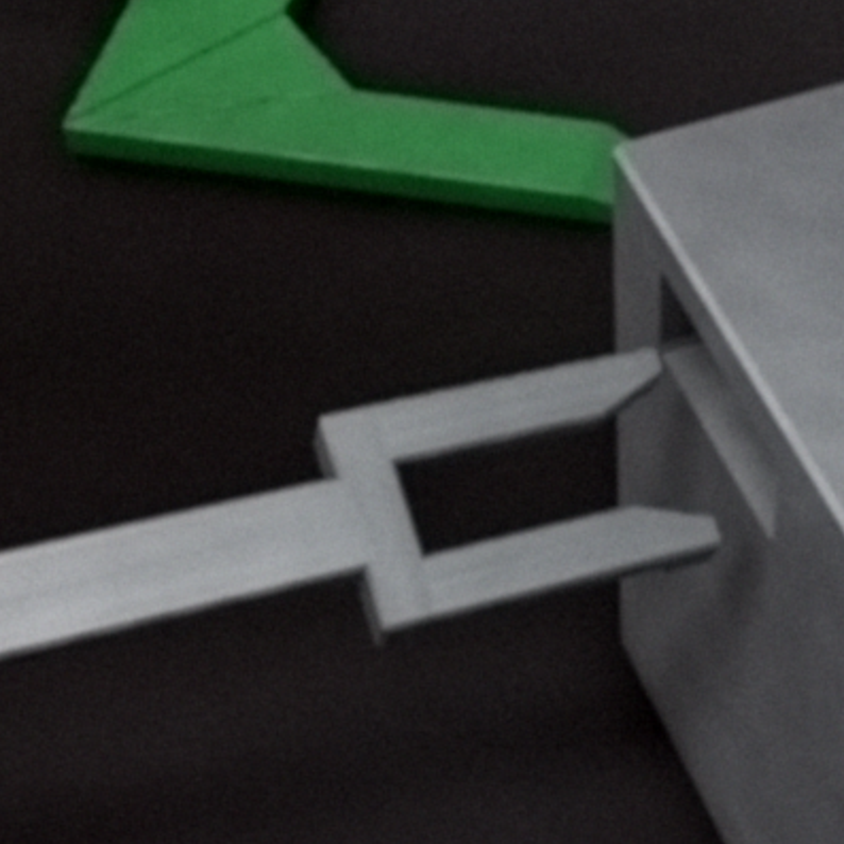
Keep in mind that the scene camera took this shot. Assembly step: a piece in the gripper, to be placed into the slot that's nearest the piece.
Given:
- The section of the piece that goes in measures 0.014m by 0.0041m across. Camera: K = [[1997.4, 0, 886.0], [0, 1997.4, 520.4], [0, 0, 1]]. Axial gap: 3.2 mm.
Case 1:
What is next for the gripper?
Swing the piece's rear end 5° toward the bottom of the picture and 4° to the far side, pivoting on its leading end. Turn it 22° counterclockwise, as seen from its rear end. Move the piece 2.4 mm toward the top of the picture. Then slide it straight in.
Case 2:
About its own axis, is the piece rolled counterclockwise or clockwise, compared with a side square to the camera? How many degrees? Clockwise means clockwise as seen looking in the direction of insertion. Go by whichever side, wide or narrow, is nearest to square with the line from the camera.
16° counterclockwise
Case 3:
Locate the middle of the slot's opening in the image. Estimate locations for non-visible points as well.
(715, 404)
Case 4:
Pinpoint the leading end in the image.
(683, 453)
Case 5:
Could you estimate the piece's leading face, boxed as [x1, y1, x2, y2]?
[642, 343, 726, 562]
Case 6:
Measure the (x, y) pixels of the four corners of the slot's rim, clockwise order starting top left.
(660, 267), (778, 464), (772, 543), (659, 350)
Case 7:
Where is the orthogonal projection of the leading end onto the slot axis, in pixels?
(671, 418)
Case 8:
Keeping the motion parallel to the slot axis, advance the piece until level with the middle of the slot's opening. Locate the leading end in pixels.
(728, 438)
